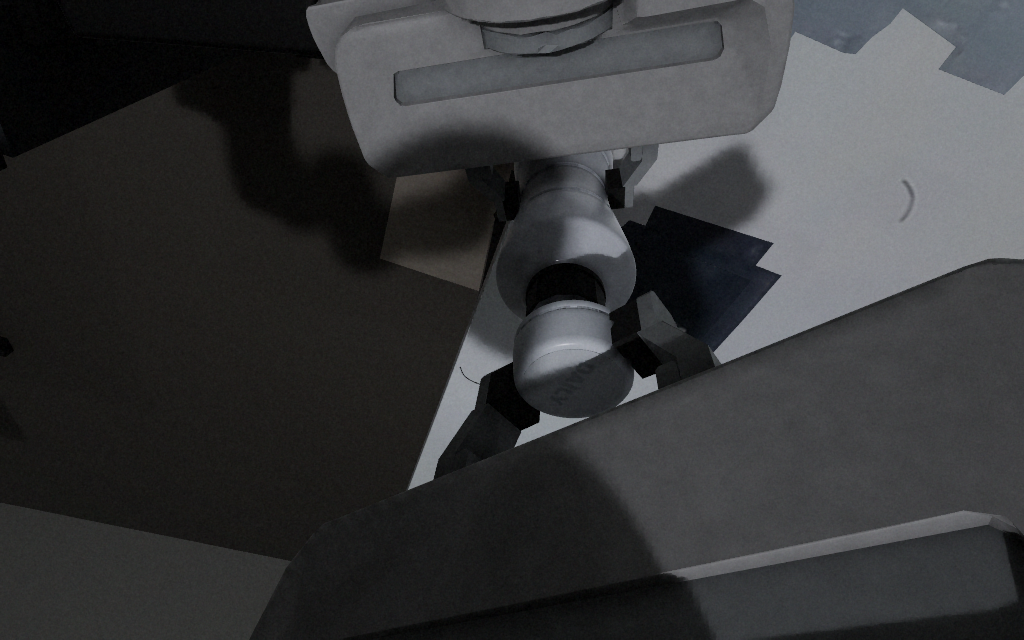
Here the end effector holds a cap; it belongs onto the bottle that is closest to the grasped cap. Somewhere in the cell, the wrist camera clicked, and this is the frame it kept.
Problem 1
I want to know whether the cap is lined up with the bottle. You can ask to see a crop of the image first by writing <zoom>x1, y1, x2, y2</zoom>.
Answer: <zoom>390, 110, 710, 430</zoom>
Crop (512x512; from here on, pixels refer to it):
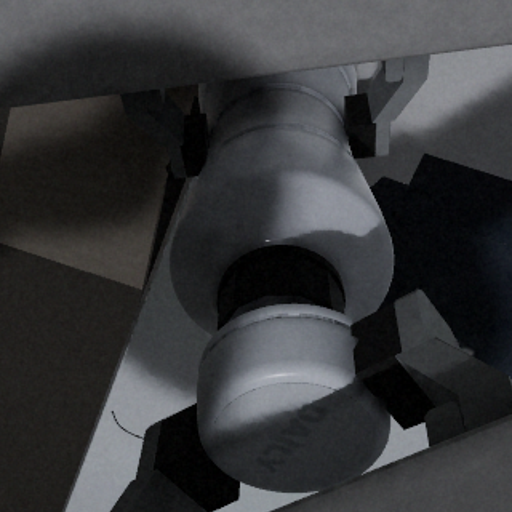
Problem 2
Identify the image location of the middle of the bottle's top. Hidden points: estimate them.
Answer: (280, 341)
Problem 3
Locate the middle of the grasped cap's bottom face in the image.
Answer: (291, 374)
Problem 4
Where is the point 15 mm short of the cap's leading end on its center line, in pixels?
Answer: (292, 425)
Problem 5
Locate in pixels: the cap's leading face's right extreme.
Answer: (385, 372)
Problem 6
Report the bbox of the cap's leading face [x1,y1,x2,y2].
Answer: [199, 301, 385, 435]
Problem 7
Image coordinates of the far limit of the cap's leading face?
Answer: (292, 435)
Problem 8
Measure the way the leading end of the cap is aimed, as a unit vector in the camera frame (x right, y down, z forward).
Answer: [0.07, -0.66, 0.75]
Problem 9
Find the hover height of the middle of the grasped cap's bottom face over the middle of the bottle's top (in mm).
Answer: 30.9 mm
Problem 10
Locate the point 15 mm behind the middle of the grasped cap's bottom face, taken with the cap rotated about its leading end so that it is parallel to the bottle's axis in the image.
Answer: (292, 425)
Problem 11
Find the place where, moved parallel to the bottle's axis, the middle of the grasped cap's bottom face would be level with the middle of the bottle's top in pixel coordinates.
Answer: (288, 287)
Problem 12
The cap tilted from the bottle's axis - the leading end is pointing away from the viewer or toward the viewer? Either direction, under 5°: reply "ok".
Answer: ok
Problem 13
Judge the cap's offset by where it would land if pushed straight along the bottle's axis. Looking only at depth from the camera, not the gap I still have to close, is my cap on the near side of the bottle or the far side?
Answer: It's on the near side.
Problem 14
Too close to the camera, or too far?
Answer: Too close.
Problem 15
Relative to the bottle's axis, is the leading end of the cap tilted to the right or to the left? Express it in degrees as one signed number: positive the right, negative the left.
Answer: 0
